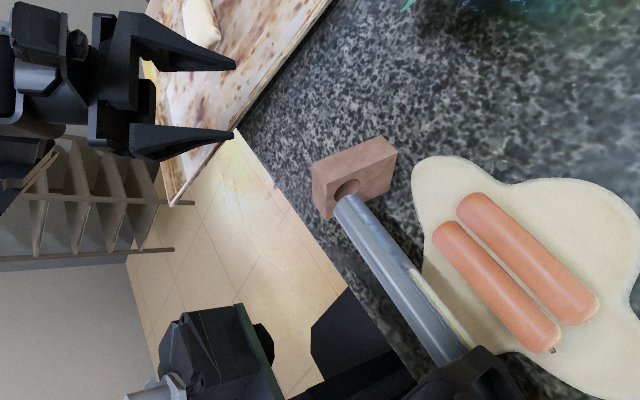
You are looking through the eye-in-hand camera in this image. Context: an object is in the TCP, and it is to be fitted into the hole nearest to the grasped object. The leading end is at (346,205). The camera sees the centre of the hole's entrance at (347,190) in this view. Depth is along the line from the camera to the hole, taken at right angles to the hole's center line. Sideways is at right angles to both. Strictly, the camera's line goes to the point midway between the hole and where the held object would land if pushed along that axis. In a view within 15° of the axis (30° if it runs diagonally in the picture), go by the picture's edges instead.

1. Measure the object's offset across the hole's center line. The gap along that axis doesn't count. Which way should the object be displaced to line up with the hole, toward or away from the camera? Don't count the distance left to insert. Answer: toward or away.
away
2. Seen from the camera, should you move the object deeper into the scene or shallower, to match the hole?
Deeper
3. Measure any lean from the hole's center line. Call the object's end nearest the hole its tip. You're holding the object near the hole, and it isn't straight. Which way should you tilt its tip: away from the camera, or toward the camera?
toward
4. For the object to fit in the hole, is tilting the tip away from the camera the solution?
No
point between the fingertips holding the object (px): (472,369)
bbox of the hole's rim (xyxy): [333, 178, 360, 202]
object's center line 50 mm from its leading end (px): (382,254)
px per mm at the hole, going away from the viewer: 0.6
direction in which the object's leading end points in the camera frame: [-0.43, -0.63, 0.65]
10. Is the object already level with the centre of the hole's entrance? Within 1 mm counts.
no
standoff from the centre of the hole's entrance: 17.8 mm
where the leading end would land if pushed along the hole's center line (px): (334,189)
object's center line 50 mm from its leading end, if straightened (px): (386,257)
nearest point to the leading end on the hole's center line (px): (359,206)
